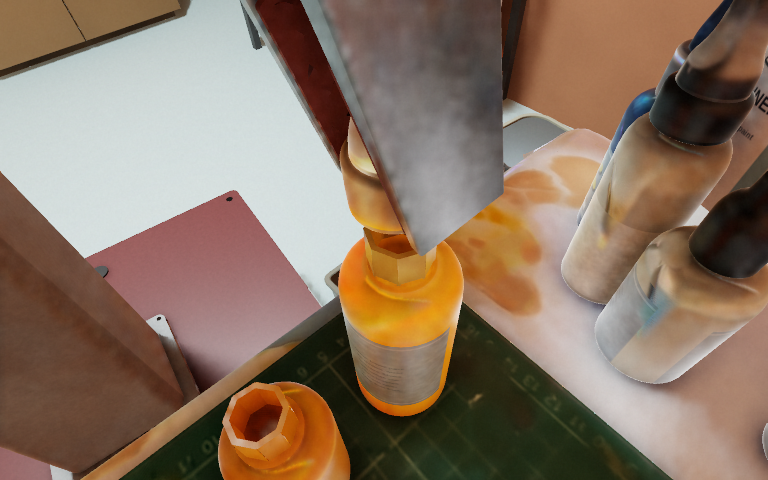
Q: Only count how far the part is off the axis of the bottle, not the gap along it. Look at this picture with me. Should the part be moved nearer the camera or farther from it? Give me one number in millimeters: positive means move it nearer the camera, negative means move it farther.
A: +4 mm
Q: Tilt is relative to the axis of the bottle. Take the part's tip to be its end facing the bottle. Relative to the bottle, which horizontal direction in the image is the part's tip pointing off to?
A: Right
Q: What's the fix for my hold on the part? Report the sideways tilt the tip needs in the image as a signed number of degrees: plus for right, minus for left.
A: -3°
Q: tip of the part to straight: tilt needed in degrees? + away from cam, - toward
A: -3°
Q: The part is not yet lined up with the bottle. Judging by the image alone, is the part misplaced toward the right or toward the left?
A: Toward the left
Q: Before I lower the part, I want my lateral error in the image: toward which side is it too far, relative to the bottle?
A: The left.
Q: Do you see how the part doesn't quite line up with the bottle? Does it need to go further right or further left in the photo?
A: It needs to go further right.
